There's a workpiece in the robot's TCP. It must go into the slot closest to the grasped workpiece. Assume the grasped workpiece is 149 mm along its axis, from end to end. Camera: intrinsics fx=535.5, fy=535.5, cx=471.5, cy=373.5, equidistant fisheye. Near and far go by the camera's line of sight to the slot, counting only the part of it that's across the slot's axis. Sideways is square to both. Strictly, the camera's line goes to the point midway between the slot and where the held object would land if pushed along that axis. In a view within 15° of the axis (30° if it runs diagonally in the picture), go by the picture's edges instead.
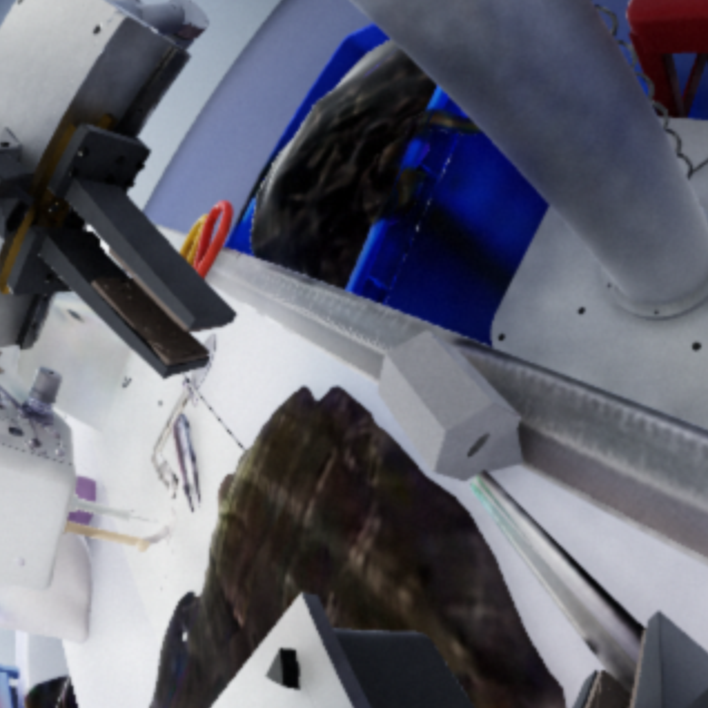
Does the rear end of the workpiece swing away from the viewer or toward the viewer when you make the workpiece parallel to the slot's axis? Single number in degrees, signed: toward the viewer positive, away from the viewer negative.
-4

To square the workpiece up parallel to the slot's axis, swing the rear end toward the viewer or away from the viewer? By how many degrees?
4° away

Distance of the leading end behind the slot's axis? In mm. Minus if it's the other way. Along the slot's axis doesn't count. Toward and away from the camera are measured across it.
2.7

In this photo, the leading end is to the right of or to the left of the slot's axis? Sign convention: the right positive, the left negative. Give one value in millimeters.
-7.1

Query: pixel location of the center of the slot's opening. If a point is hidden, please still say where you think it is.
[478, 445]

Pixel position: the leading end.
[475, 477]

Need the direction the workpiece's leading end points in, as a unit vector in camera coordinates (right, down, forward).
[-0.52, -0.51, 0.69]

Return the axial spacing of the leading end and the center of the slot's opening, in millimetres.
7.3

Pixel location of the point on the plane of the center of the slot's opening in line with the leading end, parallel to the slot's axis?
[464, 462]
